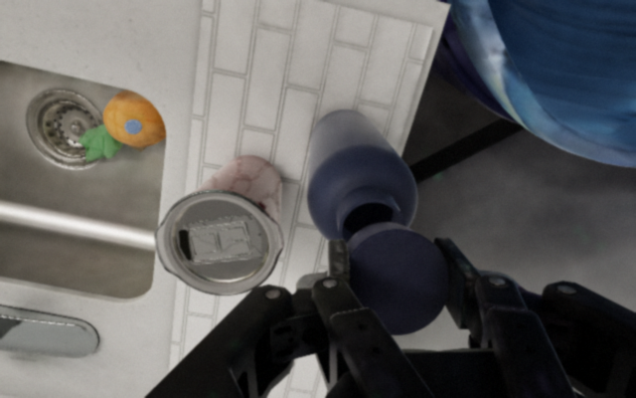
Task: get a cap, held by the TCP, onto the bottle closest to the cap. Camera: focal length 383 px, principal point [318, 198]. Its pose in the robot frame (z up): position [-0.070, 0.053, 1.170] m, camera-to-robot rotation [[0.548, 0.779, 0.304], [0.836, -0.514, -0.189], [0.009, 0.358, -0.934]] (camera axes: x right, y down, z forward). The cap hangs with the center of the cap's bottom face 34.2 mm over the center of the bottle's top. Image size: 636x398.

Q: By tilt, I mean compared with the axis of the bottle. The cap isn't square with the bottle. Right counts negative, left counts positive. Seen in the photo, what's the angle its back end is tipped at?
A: -5°
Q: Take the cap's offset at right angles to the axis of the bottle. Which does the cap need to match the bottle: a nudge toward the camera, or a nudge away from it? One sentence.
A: It needs a nudge toward the camera.
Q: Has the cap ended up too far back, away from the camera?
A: Yes
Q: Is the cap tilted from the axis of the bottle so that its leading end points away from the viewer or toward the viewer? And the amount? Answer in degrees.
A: away, 17°
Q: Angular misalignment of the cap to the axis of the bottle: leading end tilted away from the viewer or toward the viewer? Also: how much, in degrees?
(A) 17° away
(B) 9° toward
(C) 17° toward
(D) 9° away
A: A
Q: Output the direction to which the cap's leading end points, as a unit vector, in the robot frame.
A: [0.27, -0.16, -0.95]
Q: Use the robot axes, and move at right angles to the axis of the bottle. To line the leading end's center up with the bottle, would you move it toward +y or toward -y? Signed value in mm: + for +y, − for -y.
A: 0
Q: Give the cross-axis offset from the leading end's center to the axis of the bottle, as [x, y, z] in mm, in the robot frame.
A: [-2.8, 0.3, 0.0]
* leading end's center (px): [385, 267]
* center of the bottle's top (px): [372, 230]
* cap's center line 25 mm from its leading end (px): [395, 281]
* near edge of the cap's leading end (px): [369, 224]
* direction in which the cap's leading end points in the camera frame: [0.00, -0.05, 1.00]
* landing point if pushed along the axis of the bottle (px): [374, 234]
